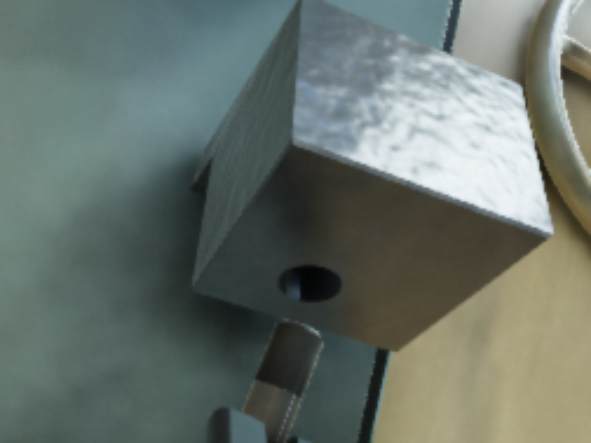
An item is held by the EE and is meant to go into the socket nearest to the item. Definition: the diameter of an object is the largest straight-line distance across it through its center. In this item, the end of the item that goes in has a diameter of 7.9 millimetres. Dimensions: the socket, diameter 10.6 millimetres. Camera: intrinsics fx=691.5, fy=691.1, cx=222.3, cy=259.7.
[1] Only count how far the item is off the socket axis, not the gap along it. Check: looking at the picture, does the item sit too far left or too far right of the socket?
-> Too far left
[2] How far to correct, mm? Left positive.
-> -1 mm
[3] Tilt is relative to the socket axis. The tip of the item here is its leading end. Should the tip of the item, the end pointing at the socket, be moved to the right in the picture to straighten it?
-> No
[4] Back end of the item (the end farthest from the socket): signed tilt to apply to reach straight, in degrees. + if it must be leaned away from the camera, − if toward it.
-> -18°
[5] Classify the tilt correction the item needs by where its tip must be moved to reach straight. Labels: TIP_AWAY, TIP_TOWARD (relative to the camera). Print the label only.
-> TIP_AWAY
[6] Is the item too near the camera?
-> Yes
